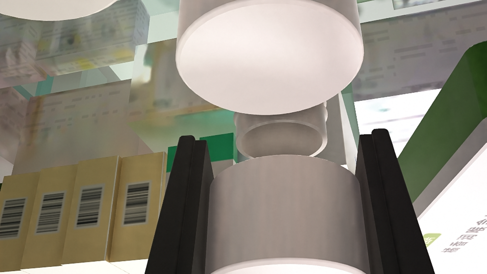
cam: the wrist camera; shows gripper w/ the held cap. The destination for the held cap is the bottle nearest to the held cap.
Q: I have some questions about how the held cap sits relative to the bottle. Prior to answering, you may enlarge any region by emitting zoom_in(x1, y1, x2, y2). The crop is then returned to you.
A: zoom_in(190, 44, 420, 274)
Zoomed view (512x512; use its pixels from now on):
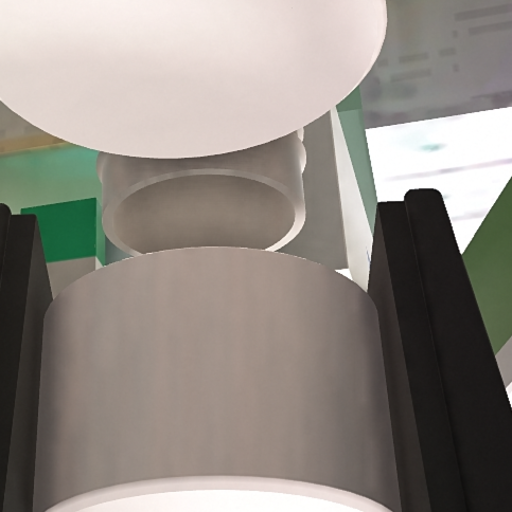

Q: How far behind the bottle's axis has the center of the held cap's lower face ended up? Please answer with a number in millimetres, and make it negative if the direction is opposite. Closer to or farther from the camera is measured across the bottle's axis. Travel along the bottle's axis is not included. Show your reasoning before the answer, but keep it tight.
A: Leading end at (209, 330), bottle at (203, 221)
Gap along the axis ≈ 15.3 mm
Pushed straight on, it lands at (204, 220)
Its miss has a component of 0.9 px toward the viewer
Scale that way ≈ 3.77 px/mm
Offset = 0.9 / 3.77 = 0.2 mm
So: -0.2

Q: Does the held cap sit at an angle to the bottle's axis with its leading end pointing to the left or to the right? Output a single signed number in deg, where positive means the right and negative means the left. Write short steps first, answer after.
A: Leading end at (209, 330)
20 mm back along its center line: (213, 491)
If it were straight, that would be at (217, 494)
The difference has a component of 3.0 px to the left
At about 8.94 px/mm, that's 3.0 / 8.94 = 0.3 mm
Its rear end leans asin(0.3 / 20) = 1° that way, so its leading end points to the right
So: +1

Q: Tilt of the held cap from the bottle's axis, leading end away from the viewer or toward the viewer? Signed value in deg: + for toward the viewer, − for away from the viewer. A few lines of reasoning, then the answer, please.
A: If it were straight, the held cap would be seen about 67° from end-on
It's seen about 63° from end-on
Its rear end leans 67 - 63 = 4° toward the viewer, so its leading end points away from the viewer
So: -4

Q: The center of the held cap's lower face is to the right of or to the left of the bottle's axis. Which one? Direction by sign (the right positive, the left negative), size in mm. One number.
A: +0.1

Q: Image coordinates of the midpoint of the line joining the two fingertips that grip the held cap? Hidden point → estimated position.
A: (207, 266)

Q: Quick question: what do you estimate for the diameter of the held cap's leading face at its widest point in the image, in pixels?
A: 335 px

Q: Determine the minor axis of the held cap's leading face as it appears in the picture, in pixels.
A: 153 px

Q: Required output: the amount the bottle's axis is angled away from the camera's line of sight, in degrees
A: 61°

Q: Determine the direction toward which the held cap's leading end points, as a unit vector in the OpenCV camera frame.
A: [0.02, -0.84, 0.55]
